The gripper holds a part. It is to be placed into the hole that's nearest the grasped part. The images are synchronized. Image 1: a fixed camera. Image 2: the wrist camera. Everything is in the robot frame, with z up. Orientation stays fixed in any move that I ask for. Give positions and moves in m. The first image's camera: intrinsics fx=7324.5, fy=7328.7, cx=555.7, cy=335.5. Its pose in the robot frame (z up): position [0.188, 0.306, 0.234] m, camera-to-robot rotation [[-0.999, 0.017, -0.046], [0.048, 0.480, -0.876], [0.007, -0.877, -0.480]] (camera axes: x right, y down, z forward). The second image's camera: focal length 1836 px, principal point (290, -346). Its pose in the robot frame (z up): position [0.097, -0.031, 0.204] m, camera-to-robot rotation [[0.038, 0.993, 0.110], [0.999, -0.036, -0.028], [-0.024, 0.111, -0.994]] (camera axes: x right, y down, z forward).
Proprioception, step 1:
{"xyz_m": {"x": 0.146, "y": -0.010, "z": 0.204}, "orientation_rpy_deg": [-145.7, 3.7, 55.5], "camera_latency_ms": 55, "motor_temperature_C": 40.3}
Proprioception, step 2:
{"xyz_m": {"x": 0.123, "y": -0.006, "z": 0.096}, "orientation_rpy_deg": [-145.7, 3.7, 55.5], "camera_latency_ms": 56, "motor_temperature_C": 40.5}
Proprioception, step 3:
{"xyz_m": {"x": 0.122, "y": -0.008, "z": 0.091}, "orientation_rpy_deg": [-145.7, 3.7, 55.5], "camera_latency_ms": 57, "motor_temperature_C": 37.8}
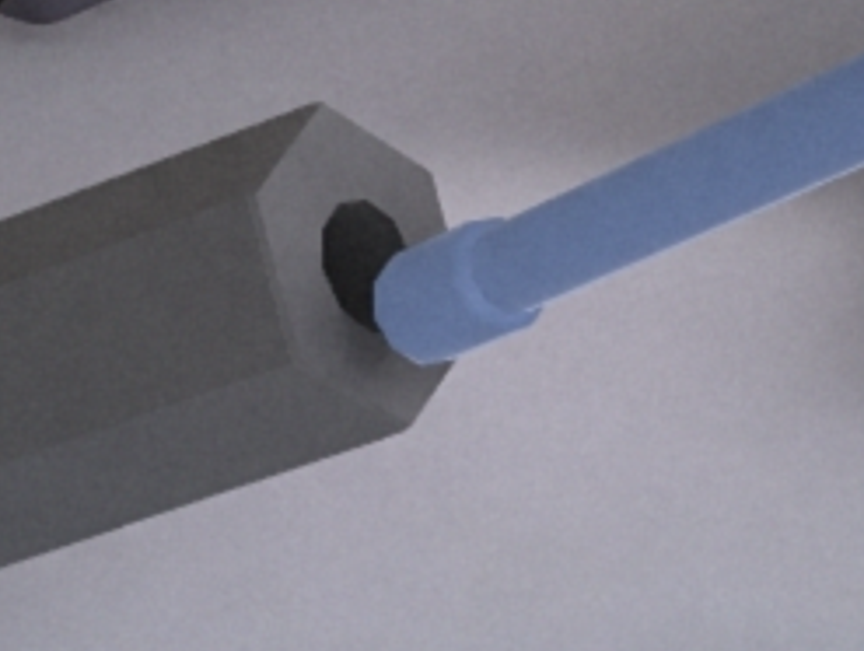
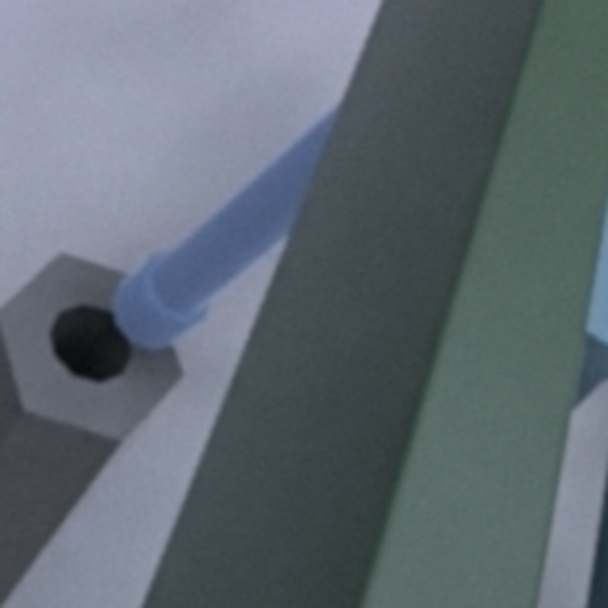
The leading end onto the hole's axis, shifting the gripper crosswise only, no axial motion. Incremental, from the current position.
{"x": 0.000, "y": -0.004, "z": 0.002}
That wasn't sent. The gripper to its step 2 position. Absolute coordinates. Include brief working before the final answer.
Now at {"x": 0.122, "y": -0.008, "z": 0.091}
Move by {"x": 0.001, "y": 0.002, "z": 0.005}
x: 0.122 + 0.001 = 0.123
y: -0.008 + 0.002 = -0.006
z: 0.091 + 0.005 = 0.096
So: {"x": 0.123, "y": -0.006, "z": 0.096}
